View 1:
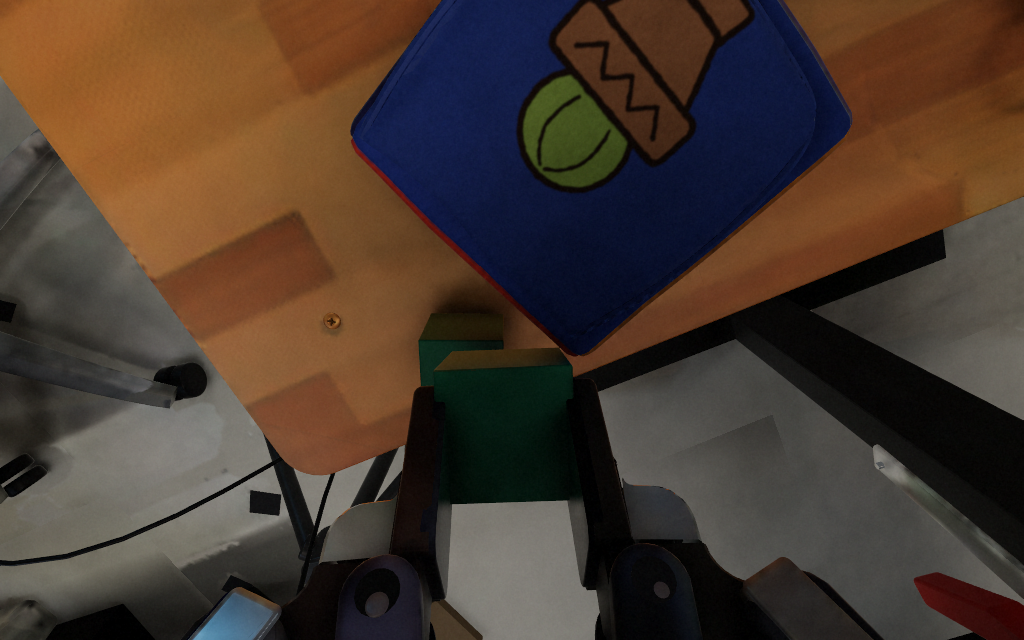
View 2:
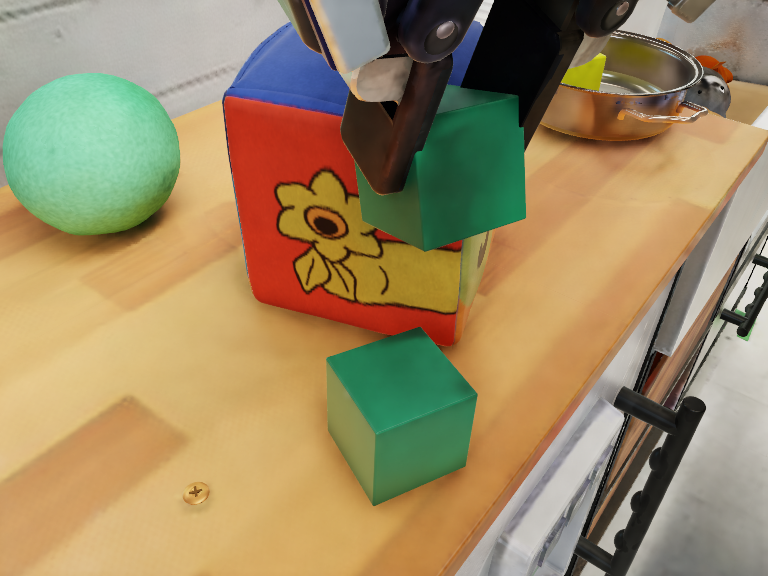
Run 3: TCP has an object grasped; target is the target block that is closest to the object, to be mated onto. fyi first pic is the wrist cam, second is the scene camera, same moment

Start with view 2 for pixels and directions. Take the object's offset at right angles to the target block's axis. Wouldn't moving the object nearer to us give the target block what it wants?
Yes

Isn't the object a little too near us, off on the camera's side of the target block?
No

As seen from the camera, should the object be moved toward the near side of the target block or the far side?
near

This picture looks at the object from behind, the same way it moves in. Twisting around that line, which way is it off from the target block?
Counterclockwise.

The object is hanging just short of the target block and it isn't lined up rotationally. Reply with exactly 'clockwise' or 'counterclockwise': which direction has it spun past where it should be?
counterclockwise

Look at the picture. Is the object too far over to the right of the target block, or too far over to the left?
right

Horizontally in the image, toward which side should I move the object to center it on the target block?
The left.

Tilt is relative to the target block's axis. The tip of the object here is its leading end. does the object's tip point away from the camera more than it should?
no

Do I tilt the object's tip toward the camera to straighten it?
No.

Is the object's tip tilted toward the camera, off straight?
Yes.

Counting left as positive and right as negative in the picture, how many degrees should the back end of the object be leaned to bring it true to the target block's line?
-9°
